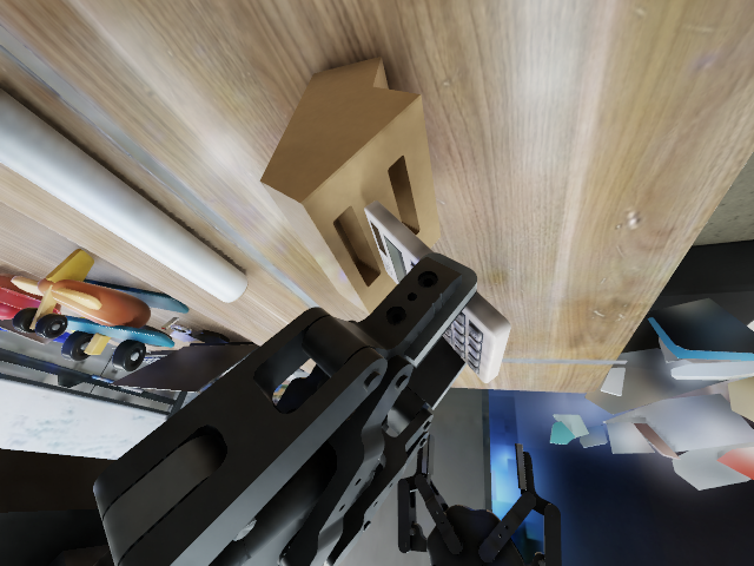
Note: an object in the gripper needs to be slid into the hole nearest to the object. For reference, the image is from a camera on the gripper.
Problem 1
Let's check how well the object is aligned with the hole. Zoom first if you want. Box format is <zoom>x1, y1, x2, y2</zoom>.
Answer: <zoom>240, 60, 620, 440</zoom>
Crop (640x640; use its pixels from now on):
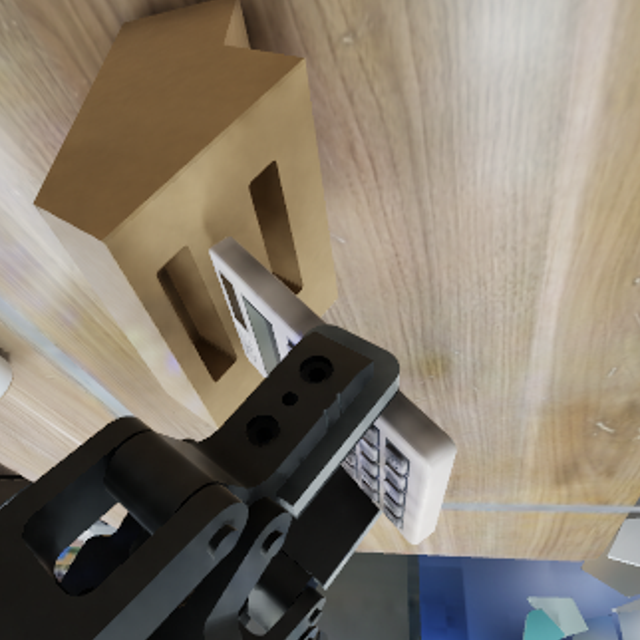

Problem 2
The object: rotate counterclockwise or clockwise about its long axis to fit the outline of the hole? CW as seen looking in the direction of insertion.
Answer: counterclockwise

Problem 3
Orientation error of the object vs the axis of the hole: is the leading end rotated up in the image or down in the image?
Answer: up

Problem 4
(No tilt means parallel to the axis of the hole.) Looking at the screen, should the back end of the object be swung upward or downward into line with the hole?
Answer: upward

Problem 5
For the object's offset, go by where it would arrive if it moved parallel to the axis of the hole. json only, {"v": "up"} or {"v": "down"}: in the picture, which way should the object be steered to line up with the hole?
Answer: {"v": "down"}

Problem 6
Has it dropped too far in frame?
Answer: No

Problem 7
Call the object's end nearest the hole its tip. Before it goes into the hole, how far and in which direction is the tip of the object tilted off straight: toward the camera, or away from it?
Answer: 7° away from the camera

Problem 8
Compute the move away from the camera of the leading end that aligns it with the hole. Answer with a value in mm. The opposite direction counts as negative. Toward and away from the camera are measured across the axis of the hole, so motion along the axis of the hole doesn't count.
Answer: -0.5

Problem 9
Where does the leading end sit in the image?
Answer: [238, 302]

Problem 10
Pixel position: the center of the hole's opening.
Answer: [202, 322]

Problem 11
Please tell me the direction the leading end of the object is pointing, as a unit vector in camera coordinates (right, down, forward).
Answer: [-0.51, -0.64, 0.58]

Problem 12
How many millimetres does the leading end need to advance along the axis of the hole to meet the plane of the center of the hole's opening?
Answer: 8.5 mm

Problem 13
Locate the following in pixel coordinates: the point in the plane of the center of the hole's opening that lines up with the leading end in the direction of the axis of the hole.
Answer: [220, 292]

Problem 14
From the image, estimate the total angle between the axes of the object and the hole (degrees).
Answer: 16°
